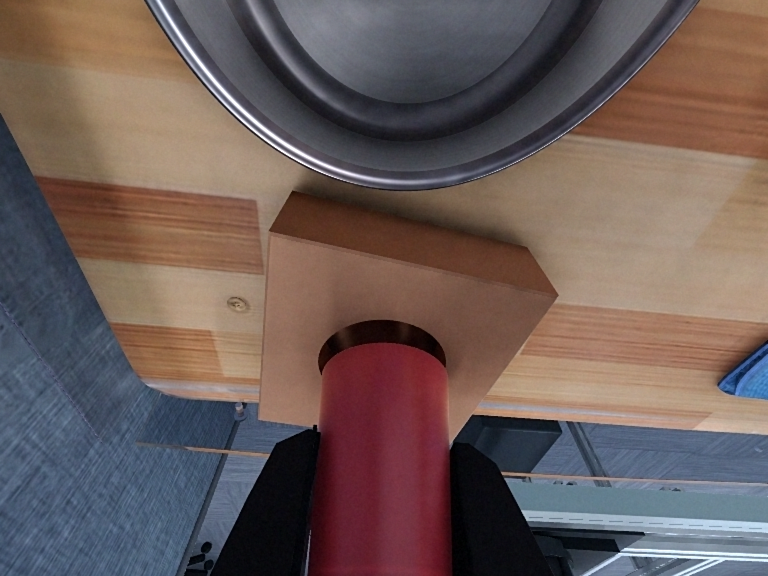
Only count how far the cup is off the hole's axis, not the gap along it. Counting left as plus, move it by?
1.0 mm
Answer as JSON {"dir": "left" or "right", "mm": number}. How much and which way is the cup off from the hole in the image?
{"dir": "right", "mm": 1.0}
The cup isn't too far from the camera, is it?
Yes, it is.
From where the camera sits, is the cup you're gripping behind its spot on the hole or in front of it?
Behind
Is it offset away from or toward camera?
Away
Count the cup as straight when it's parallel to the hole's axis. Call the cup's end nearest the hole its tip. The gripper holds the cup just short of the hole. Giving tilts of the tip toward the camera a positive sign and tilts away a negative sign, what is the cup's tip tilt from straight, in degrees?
+6°
